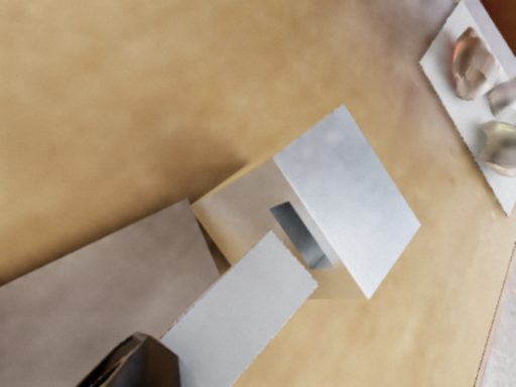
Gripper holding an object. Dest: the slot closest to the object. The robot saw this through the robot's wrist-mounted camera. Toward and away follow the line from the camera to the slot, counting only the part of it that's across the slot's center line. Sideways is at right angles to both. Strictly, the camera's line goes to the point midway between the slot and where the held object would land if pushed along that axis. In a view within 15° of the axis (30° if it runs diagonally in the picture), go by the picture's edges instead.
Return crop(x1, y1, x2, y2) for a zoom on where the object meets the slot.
crop(110, 137, 360, 387)
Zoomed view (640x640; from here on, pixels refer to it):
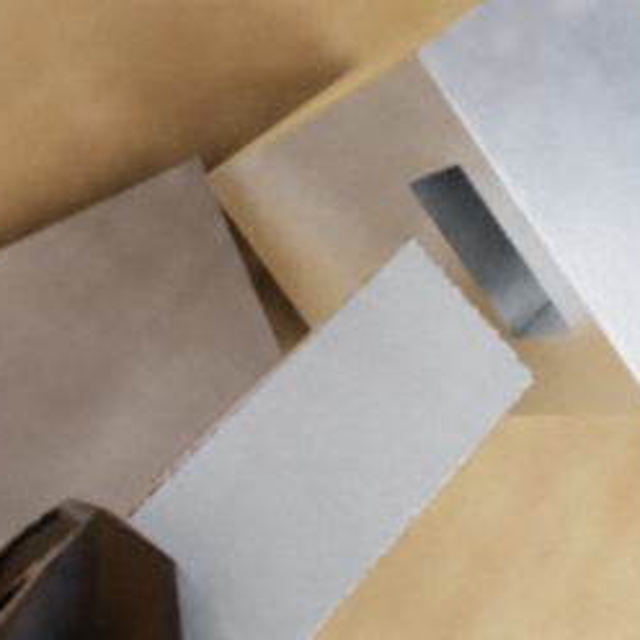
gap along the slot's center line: 4.7 mm
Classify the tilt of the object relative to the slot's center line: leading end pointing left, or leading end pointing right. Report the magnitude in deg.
0 degrees
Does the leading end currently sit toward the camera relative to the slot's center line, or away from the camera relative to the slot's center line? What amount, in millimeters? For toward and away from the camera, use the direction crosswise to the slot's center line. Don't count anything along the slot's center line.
away, 4.1 mm
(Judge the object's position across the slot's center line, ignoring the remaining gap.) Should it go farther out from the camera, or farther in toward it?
Farther in toward the camera, 4.1 mm.
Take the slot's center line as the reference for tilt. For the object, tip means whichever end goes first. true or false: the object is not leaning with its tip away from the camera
true
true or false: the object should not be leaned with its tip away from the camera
false
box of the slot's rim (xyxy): [407, 163, 573, 339]
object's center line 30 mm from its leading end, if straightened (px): (271, 509)
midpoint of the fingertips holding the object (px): (149, 624)
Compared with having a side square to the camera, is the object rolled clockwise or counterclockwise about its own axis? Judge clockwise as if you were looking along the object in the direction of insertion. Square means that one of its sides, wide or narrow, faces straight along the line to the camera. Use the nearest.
clockwise
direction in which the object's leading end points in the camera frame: [0.68, -0.59, 0.43]
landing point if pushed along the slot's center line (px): (487, 284)
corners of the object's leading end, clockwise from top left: (391, 251), (412, 234), (539, 373), (510, 381)
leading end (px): (462, 309)
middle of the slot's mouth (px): (488, 256)
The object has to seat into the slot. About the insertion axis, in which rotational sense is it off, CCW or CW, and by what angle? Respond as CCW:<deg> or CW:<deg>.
CCW:13
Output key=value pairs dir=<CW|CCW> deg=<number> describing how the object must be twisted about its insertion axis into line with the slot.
dir=CW deg=13
